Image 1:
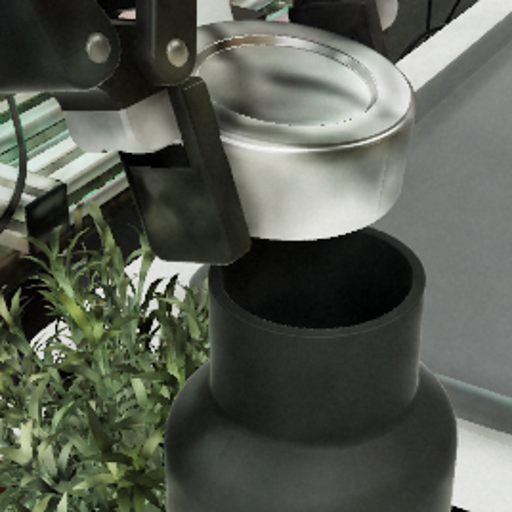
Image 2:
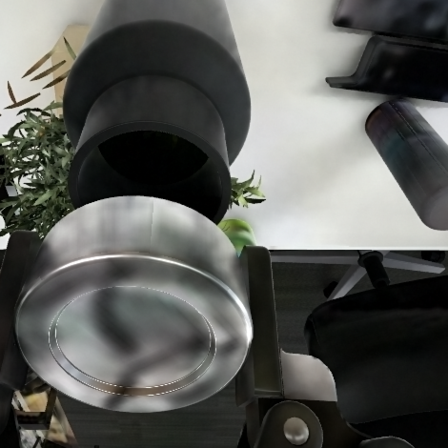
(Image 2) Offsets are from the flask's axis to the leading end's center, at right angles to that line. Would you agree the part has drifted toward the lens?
No
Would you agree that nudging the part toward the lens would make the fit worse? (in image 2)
No
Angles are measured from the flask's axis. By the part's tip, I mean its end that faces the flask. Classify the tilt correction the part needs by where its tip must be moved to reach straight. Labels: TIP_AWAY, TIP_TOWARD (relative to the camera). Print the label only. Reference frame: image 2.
TIP_TOWARD
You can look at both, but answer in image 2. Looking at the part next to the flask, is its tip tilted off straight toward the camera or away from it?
Its tip is tilted off away from the camera.
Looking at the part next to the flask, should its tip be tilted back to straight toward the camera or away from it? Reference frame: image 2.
Its tip should be tilted back toward the camera.
